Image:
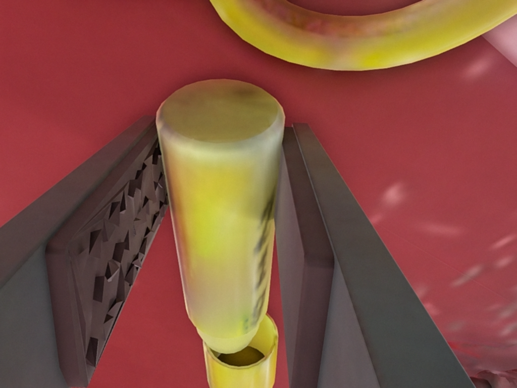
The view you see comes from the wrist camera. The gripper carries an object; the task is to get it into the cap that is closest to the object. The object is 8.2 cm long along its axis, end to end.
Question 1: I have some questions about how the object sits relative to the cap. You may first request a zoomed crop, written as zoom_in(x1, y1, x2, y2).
zoom_in(130, 78, 440, 388)
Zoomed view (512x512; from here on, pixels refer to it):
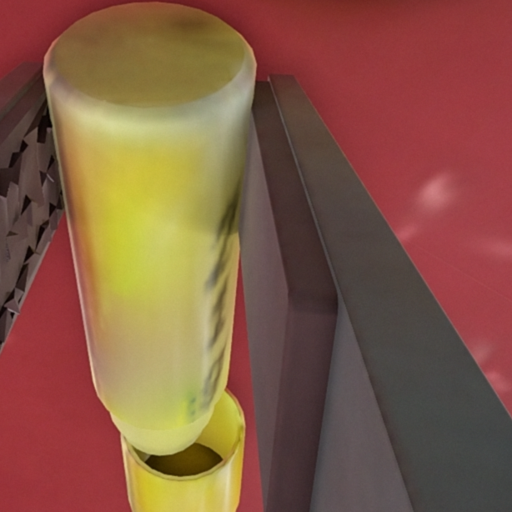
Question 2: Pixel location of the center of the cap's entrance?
(183, 424)
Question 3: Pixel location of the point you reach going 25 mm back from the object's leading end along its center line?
(160, 339)
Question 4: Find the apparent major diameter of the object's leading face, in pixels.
89
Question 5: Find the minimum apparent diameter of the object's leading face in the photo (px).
81
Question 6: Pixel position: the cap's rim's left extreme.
(127, 428)
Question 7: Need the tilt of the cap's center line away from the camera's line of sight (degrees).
32
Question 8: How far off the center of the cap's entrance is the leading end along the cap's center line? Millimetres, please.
1.2 mm
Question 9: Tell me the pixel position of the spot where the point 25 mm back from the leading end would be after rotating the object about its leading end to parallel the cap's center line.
(157, 330)
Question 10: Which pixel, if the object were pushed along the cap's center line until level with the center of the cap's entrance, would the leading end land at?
(162, 416)
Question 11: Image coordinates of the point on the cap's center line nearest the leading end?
(182, 421)
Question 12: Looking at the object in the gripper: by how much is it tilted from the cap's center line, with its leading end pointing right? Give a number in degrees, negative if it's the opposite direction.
-1
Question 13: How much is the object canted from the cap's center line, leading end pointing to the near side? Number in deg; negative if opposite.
-5
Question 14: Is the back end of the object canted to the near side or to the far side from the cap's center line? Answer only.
near side
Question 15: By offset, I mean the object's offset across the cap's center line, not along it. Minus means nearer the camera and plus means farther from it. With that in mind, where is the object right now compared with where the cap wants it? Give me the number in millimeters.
+2.2 mm
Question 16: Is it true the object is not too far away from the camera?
No
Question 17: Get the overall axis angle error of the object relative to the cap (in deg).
5
